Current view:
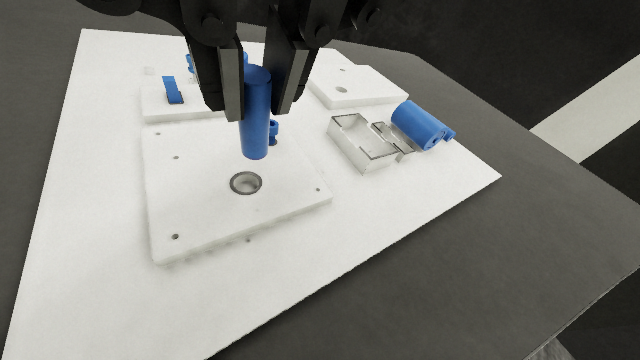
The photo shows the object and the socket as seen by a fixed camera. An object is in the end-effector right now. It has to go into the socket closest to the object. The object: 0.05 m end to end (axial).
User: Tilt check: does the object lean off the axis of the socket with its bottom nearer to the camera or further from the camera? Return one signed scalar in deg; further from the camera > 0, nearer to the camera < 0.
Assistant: 8
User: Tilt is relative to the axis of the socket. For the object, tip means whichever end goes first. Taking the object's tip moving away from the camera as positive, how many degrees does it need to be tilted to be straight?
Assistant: -8°
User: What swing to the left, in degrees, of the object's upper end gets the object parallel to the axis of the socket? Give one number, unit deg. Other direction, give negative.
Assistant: 0
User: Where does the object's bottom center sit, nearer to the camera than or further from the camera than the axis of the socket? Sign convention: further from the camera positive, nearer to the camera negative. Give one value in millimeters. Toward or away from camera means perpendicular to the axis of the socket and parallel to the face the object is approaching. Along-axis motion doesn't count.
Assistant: 4.8
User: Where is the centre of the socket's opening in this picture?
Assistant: (246,182)
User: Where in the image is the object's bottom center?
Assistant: (254,150)
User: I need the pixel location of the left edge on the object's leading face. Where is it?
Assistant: (241,150)
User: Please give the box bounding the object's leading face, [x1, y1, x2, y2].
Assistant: [241, 141, 267, 160]
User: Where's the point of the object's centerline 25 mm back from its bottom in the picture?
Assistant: (254,119)
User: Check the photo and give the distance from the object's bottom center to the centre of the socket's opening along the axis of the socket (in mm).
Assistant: 25.5
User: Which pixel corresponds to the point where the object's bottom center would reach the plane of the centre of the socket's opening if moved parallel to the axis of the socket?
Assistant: (255,177)
